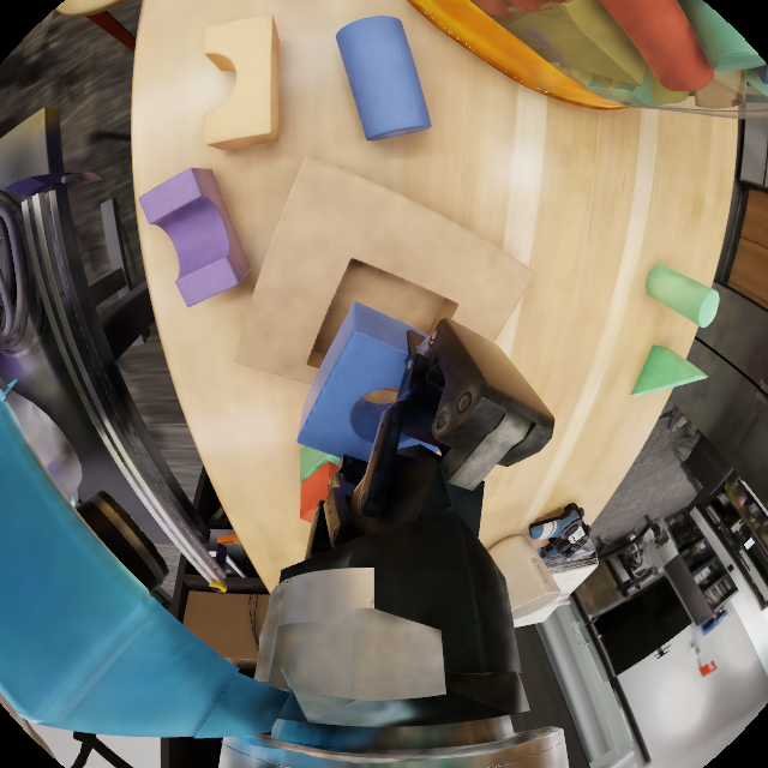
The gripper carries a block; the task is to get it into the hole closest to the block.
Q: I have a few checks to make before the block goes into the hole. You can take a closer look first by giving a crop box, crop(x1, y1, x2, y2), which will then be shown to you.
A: crop(220, 180, 530, 490)
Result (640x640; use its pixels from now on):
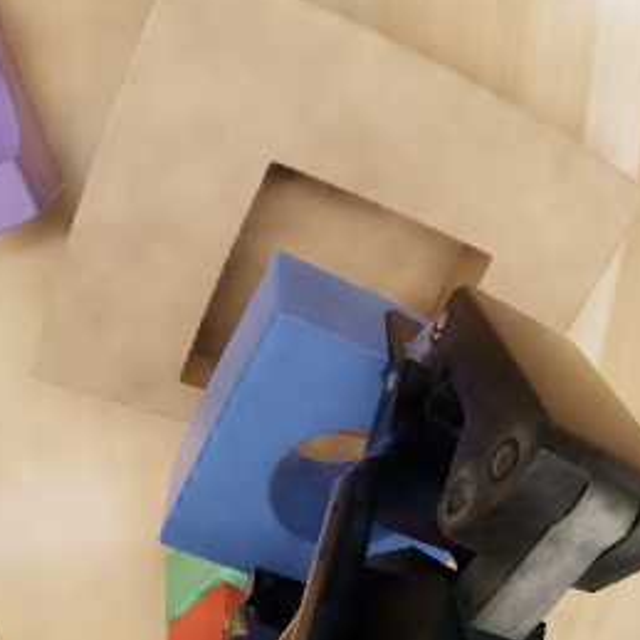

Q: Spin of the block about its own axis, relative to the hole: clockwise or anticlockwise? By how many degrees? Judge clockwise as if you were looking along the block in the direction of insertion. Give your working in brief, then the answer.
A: Across its leading end, its midline runs from (218, 361) to (444, 454)
Matched to the hole, that would run from (216, 366) to (447, 450)
So it's rolled about 2° clockwise
Answer: Clockwise, 2°

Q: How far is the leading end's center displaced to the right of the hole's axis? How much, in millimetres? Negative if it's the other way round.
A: -8.2

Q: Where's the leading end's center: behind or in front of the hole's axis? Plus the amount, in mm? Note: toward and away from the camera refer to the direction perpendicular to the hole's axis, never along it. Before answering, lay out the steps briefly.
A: Leading end at (337, 410), hole at (335, 318)
Gap along the axis ≈ 24.9 mm
Pushed straight in, it lands at (325, 369)
Its miss has a component of 45.1 px away from the viewer
Scale that way ≈ 2.77 px/mm
Offset = 45.1 / 2.77 = 16.3 mm
Answer: Behind, 16.3 mm

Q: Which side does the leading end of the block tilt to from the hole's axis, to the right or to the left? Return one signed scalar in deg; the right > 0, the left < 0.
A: 6

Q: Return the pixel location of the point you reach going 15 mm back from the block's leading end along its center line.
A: (341, 440)

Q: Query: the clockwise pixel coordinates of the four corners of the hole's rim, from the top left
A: (270, 158), (495, 256), (386, 447), (176, 383)

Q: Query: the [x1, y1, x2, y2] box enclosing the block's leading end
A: [172, 246, 513, 535]

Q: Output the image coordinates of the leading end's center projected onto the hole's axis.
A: (349, 355)

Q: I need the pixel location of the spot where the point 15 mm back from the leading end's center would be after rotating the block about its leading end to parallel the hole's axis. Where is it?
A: (346, 439)
